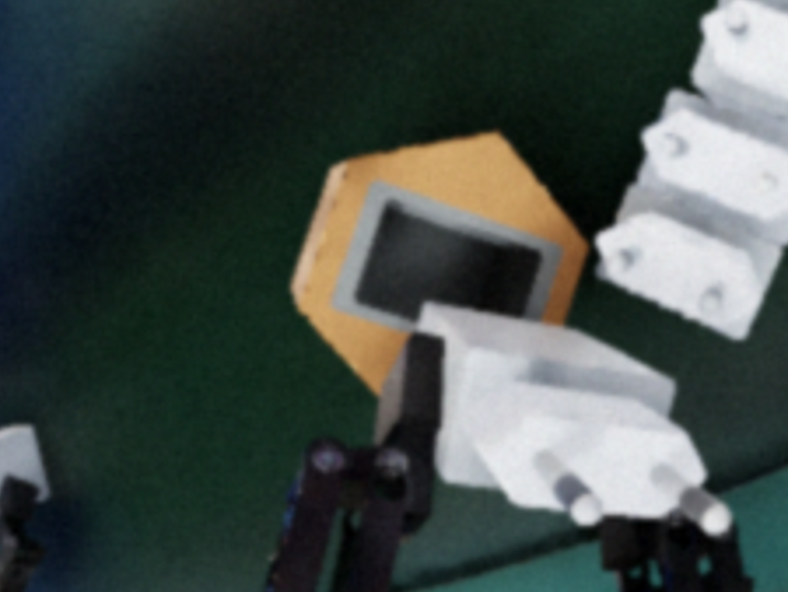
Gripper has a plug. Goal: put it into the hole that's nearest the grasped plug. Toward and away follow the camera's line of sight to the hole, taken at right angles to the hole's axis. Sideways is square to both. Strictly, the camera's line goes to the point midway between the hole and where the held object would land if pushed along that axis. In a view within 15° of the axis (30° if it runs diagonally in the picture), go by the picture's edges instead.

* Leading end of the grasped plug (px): (493, 365)
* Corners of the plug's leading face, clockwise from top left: (423, 300), (581, 330), (558, 425), (401, 400)
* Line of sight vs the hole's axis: 14°
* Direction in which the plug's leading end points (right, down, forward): [-0.21, -0.04, 0.98]
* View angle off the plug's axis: 19°
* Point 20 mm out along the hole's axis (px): (474, 285)
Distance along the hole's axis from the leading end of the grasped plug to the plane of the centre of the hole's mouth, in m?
Can't tell exactly from nearly end-on: probably 0.0000 to 0.0160 m. A look from the side would settle it.
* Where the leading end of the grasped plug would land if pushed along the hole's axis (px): (487, 361)
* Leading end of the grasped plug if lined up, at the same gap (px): (455, 278)
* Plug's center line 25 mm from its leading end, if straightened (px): (530, 390)
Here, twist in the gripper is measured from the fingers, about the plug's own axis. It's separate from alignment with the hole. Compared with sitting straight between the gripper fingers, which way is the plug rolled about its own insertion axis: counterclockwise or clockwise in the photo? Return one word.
counterclockwise
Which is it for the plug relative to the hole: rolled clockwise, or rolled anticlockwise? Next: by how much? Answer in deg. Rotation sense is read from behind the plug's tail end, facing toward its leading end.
7° anticlockwise
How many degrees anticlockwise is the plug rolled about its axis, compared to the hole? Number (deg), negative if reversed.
+7
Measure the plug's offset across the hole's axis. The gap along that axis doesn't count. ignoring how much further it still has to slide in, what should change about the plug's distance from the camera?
make it closer
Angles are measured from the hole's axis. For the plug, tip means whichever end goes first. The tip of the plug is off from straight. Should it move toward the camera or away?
toward
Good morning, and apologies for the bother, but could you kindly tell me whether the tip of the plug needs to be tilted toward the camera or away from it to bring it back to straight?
Toward
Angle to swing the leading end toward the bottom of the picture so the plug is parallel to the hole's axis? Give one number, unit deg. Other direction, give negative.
+3
